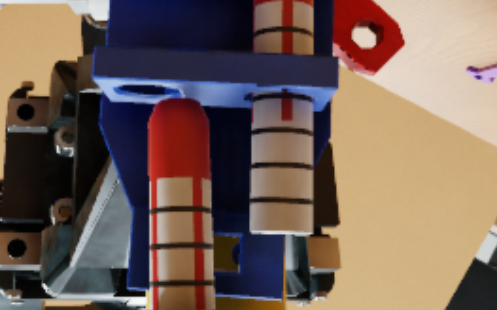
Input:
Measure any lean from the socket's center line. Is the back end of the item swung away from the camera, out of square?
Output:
No
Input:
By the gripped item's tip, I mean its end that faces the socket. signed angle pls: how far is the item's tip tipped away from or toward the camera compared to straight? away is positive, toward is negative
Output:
+4.9°
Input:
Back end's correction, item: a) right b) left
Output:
b
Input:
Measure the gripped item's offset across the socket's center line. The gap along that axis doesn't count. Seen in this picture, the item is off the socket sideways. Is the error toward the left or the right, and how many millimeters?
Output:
Toward the right, 4.6 mm
